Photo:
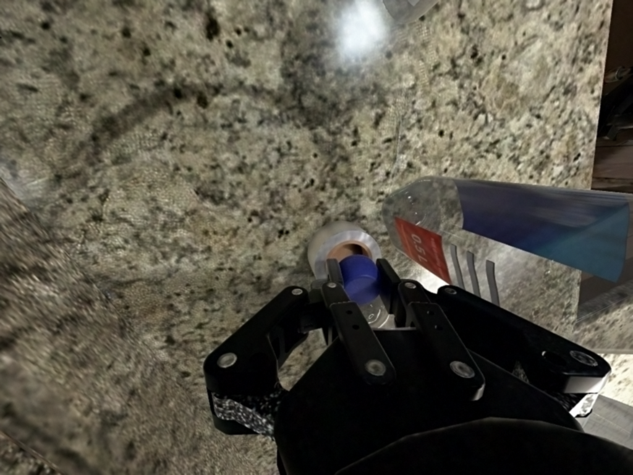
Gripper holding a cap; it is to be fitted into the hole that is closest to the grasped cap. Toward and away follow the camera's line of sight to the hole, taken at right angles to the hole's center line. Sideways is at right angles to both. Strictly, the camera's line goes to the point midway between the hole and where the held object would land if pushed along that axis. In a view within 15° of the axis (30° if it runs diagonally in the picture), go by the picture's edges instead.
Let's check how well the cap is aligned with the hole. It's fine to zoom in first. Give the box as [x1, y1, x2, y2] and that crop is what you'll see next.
[300, 220, 400, 320]
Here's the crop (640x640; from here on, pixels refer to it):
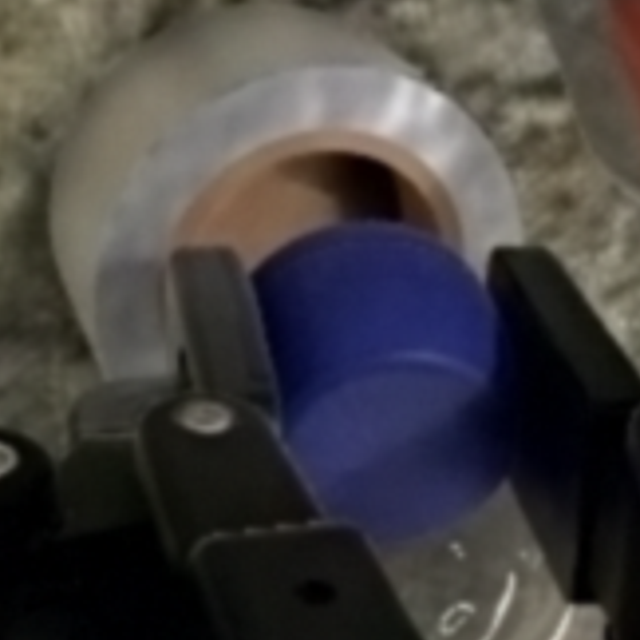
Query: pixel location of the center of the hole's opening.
[314, 282]
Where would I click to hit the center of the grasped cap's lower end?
[352, 322]
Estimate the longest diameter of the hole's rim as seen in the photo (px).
279 px
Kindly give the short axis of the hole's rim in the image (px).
239 px
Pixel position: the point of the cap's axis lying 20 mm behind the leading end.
[387, 443]
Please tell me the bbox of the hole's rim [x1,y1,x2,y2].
[179, 150, 443, 406]
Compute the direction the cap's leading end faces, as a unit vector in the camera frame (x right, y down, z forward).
[-0.04, -0.50, 0.87]
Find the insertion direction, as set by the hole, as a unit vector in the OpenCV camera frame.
[-0.21, -0.31, 0.93]
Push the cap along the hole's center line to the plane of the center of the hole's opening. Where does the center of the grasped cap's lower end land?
[309, 269]
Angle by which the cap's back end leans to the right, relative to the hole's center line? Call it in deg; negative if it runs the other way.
-14.7
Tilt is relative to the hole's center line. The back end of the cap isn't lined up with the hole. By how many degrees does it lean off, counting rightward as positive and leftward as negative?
-14.7°
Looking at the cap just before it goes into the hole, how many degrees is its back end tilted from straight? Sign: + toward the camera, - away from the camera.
-2.8°
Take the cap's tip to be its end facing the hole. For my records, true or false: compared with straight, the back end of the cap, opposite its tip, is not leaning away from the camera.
False
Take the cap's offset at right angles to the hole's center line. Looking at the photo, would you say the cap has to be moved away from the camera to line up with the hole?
Yes
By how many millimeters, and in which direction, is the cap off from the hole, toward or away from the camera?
1.9 mm toward the camera
